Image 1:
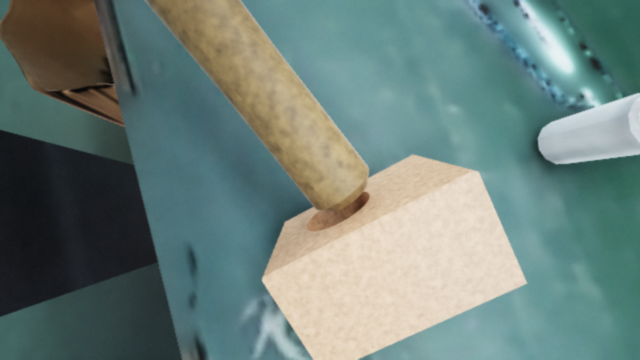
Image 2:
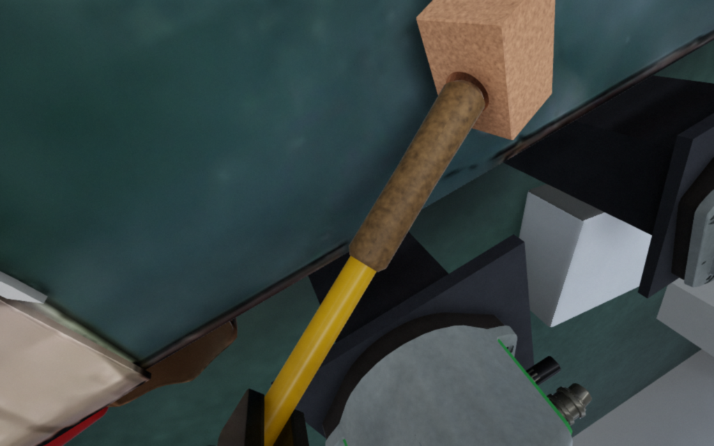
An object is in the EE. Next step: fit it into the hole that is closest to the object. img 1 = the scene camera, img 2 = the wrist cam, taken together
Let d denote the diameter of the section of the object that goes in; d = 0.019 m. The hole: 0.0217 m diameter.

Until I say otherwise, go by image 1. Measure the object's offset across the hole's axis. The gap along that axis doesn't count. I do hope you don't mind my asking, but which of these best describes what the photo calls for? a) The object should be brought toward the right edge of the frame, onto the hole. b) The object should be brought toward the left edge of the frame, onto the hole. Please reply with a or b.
b
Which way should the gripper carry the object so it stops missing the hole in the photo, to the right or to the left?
It should carry it to the left.
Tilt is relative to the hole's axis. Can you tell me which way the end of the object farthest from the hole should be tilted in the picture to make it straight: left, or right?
Right
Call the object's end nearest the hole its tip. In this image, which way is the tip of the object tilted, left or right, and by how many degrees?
Right, 10 degrees
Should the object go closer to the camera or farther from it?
Farther
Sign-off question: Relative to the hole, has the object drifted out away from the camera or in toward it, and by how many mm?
In toward the camera, 4.3 mm
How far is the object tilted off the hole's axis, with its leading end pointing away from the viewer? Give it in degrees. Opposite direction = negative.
5
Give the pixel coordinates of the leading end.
(347, 194)
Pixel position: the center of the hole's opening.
(337, 210)
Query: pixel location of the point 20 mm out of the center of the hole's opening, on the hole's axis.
(305, 153)
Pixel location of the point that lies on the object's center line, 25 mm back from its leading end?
(291, 124)
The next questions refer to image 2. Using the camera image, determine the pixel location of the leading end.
(466, 91)
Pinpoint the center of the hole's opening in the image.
(466, 93)
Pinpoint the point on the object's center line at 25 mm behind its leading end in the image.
(437, 141)
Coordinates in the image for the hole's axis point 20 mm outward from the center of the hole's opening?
(438, 125)
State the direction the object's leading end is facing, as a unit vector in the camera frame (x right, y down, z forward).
[0.52, -0.85, 0.08]
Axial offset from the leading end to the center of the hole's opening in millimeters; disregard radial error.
4.0 mm
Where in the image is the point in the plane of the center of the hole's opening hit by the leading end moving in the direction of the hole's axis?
(472, 85)
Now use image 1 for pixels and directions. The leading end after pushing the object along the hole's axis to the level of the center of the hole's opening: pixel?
(353, 206)
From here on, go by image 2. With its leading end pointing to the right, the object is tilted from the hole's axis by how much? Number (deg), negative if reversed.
-10
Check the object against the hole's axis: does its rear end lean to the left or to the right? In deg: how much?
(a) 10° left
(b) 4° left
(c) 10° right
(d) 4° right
c
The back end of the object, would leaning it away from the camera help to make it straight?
No
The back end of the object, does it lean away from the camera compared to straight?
Yes
